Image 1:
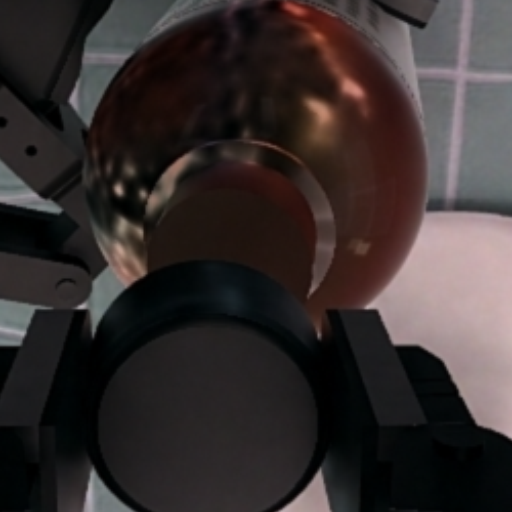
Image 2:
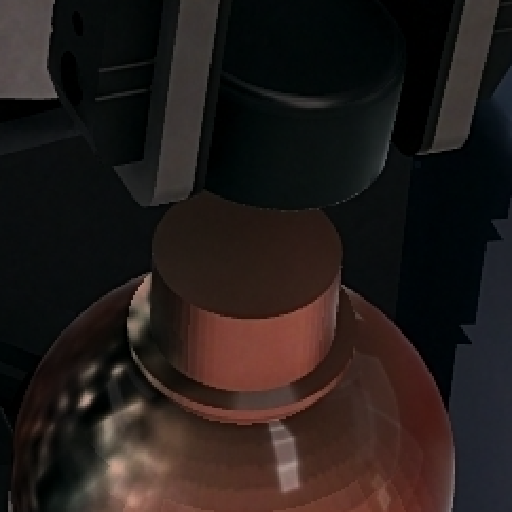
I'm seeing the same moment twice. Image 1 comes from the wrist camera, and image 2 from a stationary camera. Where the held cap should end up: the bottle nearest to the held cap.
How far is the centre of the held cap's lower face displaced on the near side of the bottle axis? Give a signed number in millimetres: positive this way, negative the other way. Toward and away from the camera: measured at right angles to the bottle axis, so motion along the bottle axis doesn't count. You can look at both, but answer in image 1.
-4
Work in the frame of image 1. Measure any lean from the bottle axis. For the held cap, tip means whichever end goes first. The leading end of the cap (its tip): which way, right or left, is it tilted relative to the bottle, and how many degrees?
Left, 7°
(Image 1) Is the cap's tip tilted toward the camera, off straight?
No.
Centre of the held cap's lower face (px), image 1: (205, 368)
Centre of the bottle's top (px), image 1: (228, 268)
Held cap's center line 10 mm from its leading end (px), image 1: (206, 403)
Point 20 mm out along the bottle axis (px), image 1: (213, 324)
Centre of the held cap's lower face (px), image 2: (266, 131)
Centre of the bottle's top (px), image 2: (247, 249)
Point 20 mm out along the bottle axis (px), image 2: (254, 139)
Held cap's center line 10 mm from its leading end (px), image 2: (280, 69)
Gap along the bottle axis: 25 mm
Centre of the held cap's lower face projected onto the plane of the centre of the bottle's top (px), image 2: (257, 270)
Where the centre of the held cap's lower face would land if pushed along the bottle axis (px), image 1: (226, 293)
